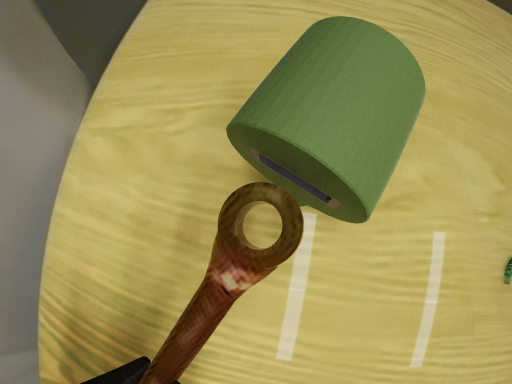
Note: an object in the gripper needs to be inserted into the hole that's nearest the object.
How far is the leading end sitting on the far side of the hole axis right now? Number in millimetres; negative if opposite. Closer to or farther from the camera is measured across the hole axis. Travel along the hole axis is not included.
-3.7
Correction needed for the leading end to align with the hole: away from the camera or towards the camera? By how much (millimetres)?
Away, 3.7 mm
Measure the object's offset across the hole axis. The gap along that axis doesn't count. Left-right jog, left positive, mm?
-0.8 mm
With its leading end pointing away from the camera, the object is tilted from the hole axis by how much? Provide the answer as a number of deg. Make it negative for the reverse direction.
-7
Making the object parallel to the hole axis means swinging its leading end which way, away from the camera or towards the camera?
Away
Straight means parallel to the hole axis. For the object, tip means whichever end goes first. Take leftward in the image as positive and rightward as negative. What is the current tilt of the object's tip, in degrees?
2°
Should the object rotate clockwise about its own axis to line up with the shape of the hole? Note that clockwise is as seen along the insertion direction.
Yes
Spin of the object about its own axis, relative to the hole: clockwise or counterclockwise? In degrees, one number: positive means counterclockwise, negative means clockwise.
+4
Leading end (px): [283, 189]
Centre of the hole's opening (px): [293, 178]
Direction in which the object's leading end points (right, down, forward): [0.53, -0.85, 0.01]
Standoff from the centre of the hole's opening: 5.7 mm
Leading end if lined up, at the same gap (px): [284, 192]
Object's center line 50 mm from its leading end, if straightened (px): [196, 316]
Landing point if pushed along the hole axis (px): [293, 175]
